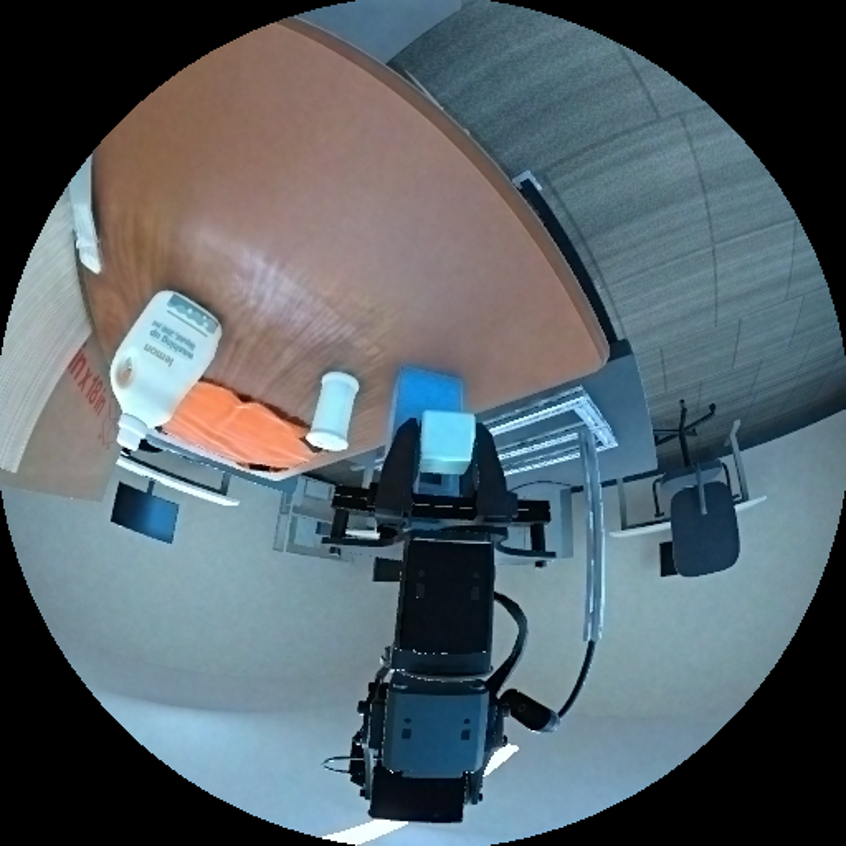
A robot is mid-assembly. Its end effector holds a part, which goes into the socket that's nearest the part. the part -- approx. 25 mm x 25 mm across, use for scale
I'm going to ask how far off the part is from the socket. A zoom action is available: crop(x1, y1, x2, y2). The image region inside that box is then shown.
crop(360, 380, 530, 550)
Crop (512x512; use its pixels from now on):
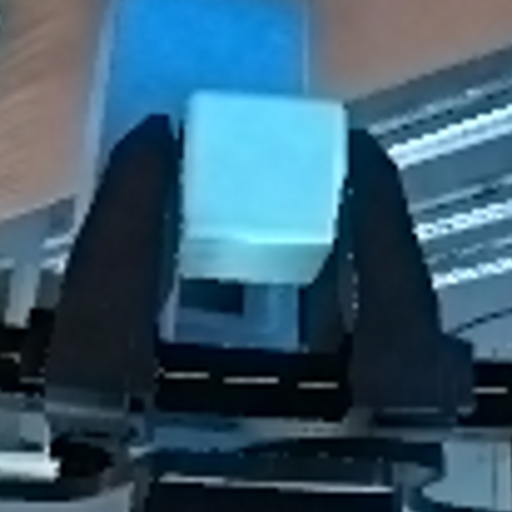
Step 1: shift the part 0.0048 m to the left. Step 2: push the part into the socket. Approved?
No. Swing the part's back end 13.8 degrees to the right, pivoting on its leading end. Then make that move, and push it straight in.
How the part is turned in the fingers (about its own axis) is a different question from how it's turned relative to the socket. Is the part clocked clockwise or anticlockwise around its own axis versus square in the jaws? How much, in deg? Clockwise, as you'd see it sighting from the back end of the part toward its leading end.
Anticlockwise, 0.6 degrees
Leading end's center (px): [251, 215]
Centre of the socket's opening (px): [200, 237]
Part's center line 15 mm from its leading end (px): [259, 185]
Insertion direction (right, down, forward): [-0.26, 0.40, 0.88]
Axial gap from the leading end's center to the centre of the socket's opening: 0.0165 m
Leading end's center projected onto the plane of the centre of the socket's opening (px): [224, 242]
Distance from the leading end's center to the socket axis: 0.0049 m
